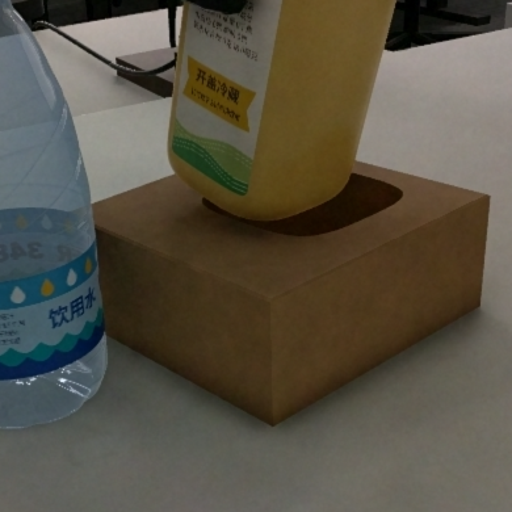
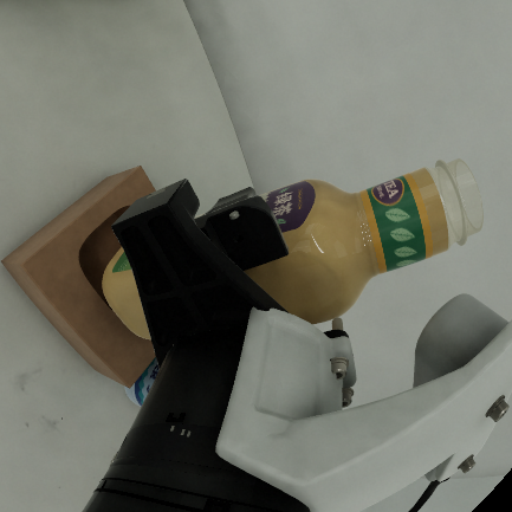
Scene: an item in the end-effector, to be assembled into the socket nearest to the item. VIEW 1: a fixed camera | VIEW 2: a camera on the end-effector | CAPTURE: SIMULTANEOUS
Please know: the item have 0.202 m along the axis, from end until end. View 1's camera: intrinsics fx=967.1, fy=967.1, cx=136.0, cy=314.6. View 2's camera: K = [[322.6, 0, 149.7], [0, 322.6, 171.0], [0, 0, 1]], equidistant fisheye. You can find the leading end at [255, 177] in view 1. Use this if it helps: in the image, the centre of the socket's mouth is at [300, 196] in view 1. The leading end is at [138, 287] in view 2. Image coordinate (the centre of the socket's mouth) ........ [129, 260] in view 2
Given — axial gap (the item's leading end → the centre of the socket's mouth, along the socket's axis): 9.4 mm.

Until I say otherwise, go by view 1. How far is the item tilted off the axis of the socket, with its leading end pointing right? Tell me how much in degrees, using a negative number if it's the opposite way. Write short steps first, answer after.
Leading end at [255, 177]
50 mm back along its center line: [277, 58]
If it were straight, that would be at [251, 50]
The difference has a component of 25.7 px right
At about 2.74 px/mm, that's 25.7 / 2.74 = 9.4 mm
Its rear end leans asin(9.4 / 50) = 11° that way, so its leading end points left
=> -11

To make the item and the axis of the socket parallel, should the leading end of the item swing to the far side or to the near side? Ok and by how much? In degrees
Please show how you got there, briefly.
If it were straight, the item would be seen about 70° from end-on
It's seen about 61° from end-on
Its rear end leans 70 - 61 = 9° to the near side, so its leading end points to the far side
=> Near side, 9 degrees

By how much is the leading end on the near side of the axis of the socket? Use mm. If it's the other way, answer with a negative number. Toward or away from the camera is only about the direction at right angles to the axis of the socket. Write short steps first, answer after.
View 1: leading end at [255, 177], socket at [300, 196]
View 2: leading end at [138, 287], socket at [129, 260]
Let g be the gap along the axis, d the offset away from view 1's camera, and s the offset to the right in view 1
s ≈ -17.9 mm
In view 1 it looks 7.8 mm out along the axis: 0.93 g + 0.36 d + 0.01 s = 7.8
In view 2 it looks 6.4 mm out along the axis: 0.6 g - 0.8 d + 0.06 s = 6.4
Solving: g = 9.5 mm, d = -2.3 mm
=> 2.3
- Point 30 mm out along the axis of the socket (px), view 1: [300, 123]
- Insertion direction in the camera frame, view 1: [0.08, 0.88, 0.46]
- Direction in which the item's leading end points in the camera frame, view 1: [-0.09, 0.78, 0.62]
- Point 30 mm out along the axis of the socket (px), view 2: [157, 261]
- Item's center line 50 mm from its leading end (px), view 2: [201, 276]
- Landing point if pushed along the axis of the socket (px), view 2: [129, 286]
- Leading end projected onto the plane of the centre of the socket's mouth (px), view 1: [255, 200]

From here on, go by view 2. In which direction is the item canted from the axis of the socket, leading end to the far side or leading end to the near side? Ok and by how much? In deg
Near side, 9 degrees

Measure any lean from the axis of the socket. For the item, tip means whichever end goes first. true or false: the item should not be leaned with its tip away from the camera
false
